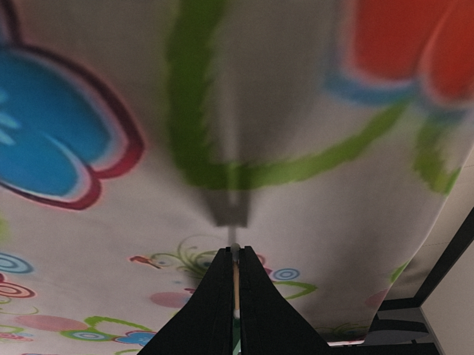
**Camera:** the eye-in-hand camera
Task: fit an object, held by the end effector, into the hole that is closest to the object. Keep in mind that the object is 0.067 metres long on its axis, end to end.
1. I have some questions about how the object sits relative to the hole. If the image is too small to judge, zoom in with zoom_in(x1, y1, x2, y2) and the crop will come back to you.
zoom_in(180, 255, 280, 355)
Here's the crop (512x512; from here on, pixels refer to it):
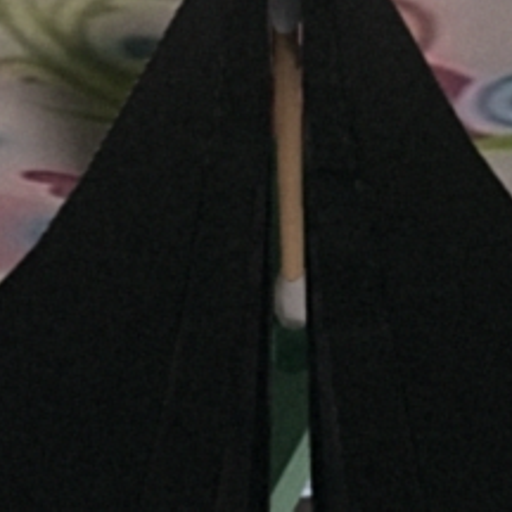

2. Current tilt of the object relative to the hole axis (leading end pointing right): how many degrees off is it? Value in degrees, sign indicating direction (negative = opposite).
1

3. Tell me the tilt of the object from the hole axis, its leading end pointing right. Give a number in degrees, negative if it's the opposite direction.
1

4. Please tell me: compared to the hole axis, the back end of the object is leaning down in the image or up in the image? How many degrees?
Up, 7 degrees

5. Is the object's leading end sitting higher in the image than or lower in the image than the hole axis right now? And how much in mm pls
Higher, 2.4 mm

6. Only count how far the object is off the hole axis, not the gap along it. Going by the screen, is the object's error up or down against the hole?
The error is up on the screen.

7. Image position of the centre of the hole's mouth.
(292, 345)

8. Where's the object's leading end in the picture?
(293, 318)

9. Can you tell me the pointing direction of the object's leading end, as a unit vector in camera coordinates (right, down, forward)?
[0.01, 0.79, 0.62]

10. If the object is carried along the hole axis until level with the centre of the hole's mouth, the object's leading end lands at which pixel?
(293, 320)
